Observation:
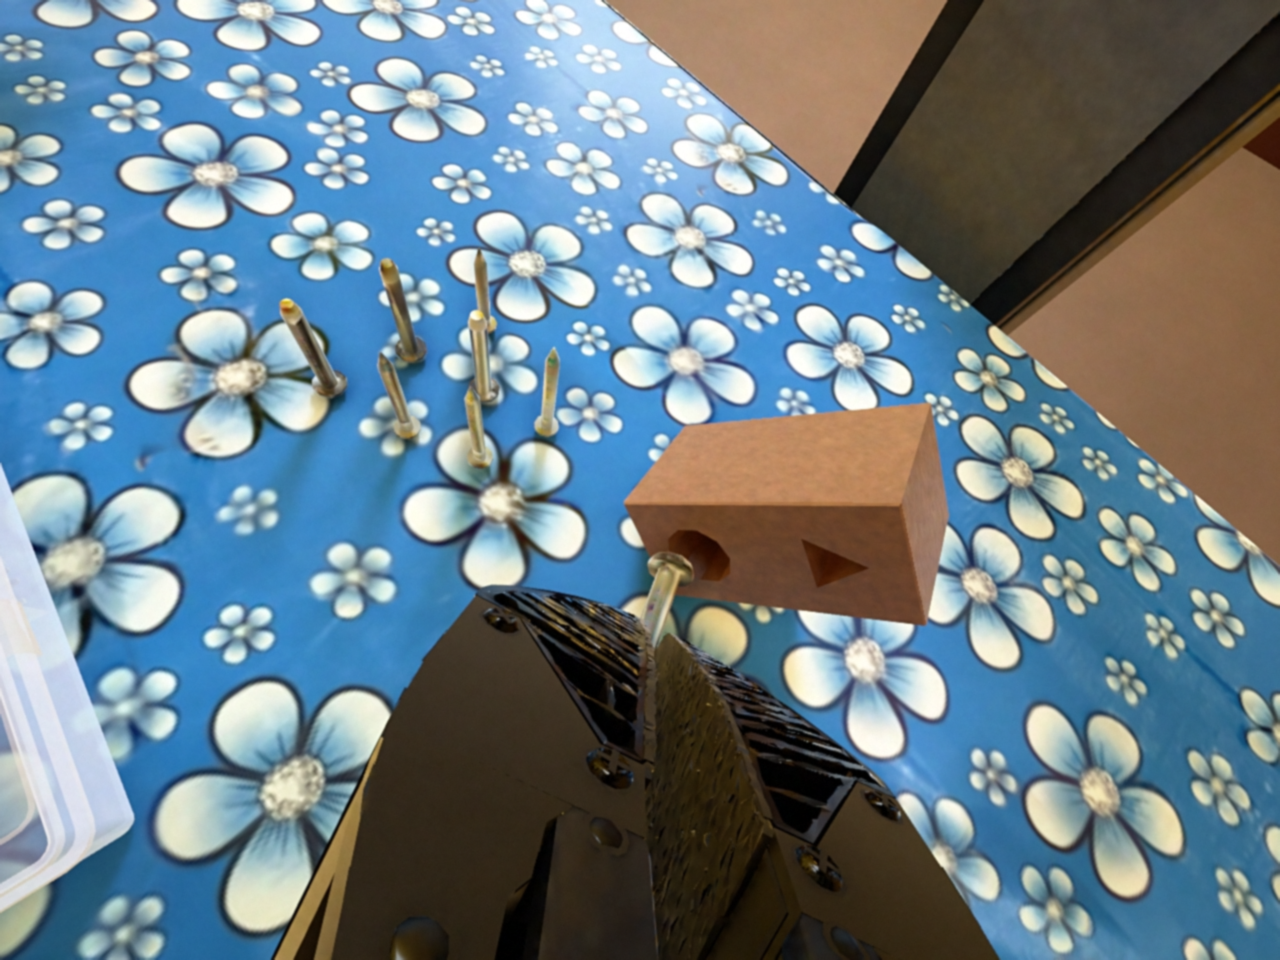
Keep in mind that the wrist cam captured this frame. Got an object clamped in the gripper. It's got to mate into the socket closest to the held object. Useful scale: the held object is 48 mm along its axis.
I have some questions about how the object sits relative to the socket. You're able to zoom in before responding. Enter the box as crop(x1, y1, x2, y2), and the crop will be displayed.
crop(600, 480, 760, 640)
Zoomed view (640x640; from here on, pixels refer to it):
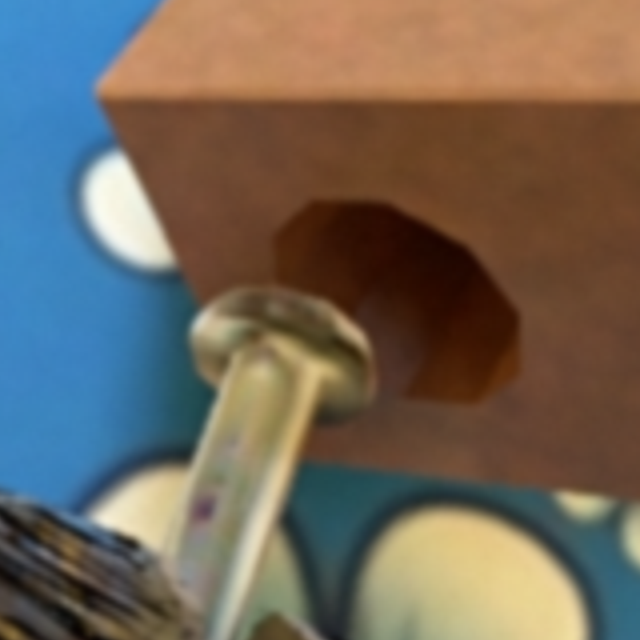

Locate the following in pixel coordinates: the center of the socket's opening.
(394, 304)

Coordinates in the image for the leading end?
(295, 326)

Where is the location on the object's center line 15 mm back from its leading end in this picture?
(220, 534)

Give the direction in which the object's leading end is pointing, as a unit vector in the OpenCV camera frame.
[0.32, -0.70, 0.64]

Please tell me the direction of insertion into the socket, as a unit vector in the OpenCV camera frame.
[0.48, -0.59, 0.65]

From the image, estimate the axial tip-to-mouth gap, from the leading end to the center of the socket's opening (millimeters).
0.9 mm

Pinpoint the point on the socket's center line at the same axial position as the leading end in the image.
(388, 314)

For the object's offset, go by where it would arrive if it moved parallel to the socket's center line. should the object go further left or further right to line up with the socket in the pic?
further right

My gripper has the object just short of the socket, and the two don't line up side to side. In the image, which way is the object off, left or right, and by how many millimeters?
Left, 4.3 mm

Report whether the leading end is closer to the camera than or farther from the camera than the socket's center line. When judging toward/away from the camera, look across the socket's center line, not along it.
farther

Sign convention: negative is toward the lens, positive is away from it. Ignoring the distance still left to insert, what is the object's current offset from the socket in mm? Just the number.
6.0

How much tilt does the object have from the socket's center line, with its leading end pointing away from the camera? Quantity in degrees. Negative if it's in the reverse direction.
-2

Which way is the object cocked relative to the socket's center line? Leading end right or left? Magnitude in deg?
left, 11 degrees

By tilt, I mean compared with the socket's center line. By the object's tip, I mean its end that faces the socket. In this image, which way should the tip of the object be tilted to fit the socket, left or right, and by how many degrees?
Right, 11 degrees
